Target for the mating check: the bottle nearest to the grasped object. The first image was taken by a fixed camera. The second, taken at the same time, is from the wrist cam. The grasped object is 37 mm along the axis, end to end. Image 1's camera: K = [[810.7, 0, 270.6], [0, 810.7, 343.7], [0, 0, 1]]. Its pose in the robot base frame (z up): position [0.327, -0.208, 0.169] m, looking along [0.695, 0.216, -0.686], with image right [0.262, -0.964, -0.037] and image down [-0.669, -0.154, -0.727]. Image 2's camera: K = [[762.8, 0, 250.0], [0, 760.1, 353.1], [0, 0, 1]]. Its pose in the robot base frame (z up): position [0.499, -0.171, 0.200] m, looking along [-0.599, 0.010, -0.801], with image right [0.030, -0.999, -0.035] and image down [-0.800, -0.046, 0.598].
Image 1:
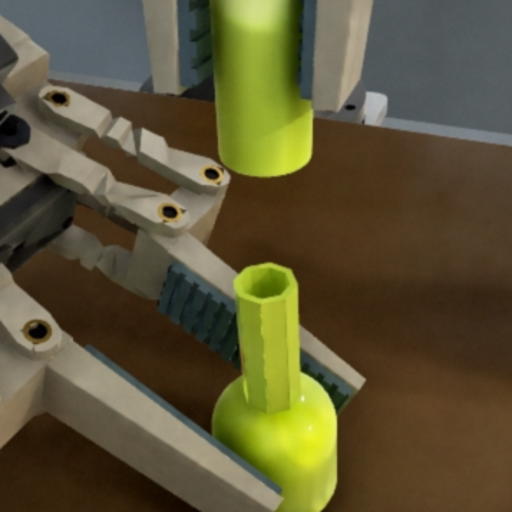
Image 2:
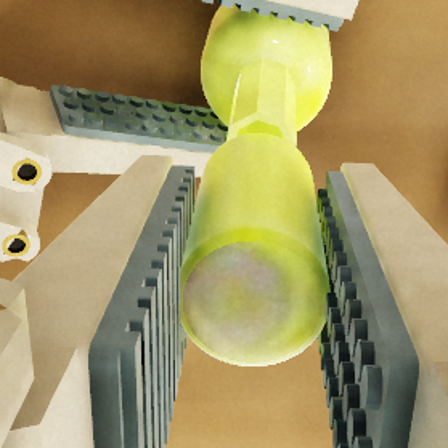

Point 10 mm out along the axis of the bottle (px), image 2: (258, 169)
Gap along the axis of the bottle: 25.9 mm
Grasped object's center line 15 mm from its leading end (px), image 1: (264, 75)
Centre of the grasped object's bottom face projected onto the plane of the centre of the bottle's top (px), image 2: (261, 124)
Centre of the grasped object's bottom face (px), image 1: (265, 156)
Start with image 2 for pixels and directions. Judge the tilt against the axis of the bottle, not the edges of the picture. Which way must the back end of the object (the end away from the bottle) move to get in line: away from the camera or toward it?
Away from the camera
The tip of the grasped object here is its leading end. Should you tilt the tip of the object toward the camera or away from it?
toward
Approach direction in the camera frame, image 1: [0.04, 0.73, 0.69]
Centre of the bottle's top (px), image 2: (260, 147)
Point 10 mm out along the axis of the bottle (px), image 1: (263, 241)
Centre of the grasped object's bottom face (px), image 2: (257, 186)
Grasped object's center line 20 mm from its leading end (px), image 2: (255, 241)
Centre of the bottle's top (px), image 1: (265, 282)
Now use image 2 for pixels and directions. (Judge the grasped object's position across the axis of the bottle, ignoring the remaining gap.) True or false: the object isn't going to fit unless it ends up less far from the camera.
False
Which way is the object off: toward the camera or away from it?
Toward the camera, 4.1 mm.
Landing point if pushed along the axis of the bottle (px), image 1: (270, 269)
